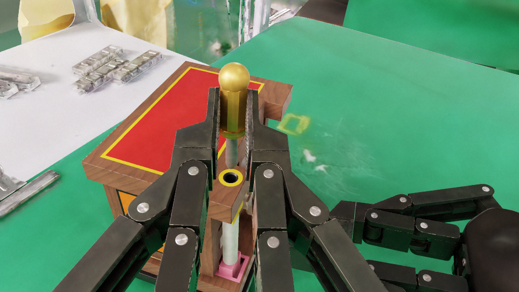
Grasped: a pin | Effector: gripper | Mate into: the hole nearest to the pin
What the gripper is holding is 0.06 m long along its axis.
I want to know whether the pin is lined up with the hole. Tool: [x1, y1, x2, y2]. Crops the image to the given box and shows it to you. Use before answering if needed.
[180, 120, 280, 220]
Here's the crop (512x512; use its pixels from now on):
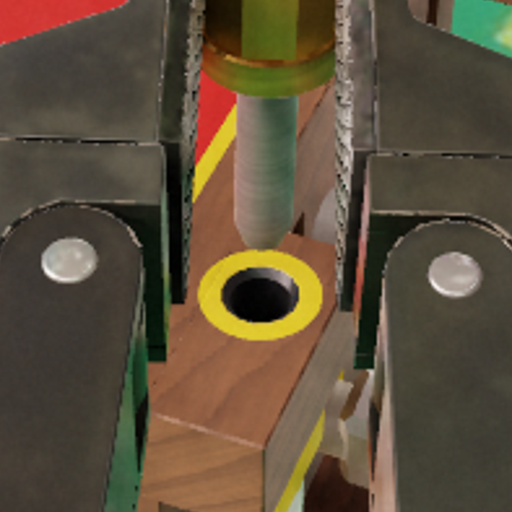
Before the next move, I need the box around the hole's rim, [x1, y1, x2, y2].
[226, 269, 295, 319]
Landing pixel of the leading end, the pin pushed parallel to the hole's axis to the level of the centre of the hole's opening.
(261, 276)
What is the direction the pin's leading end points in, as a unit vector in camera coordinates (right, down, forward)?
[-0.08, 0.77, 0.63]
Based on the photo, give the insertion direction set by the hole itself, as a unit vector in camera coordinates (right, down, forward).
[-0.06, 0.75, 0.66]
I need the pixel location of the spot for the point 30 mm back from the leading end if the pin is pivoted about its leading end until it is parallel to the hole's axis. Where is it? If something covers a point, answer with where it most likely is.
(265, 11)
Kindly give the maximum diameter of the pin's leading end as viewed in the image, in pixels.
48 px
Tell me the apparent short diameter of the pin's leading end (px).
32 px
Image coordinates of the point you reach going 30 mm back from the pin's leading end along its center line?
(270, 4)
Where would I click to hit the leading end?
(262, 239)
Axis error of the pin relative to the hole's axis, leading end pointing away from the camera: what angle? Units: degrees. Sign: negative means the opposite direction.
-2
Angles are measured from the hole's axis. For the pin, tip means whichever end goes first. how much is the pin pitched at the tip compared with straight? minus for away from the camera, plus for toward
+2°
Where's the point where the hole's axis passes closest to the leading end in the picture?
(261, 257)
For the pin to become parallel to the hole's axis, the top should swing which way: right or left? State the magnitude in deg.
Left, 1°
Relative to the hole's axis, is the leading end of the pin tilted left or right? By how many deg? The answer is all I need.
Left, 1°
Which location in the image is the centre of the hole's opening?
(260, 294)
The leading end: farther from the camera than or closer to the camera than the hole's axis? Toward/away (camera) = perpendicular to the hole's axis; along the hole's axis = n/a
Farther
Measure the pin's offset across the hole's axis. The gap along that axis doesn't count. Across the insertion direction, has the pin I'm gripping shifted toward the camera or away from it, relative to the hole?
It has shifted away from the camera.
